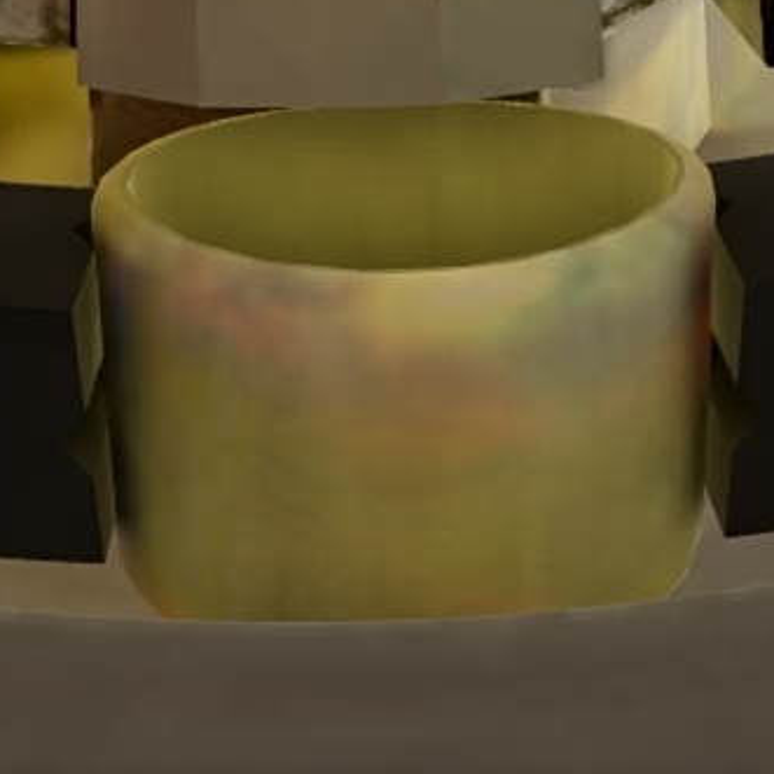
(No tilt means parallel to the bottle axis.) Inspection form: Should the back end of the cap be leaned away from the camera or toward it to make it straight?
The back end should be leaned 9° toward the camera.

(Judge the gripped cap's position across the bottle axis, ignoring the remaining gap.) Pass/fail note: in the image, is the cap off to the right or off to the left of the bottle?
Off to the right

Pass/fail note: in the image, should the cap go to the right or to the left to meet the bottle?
To the left

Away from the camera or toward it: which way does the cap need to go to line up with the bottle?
toward

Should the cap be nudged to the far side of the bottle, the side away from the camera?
No

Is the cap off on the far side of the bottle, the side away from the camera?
Yes
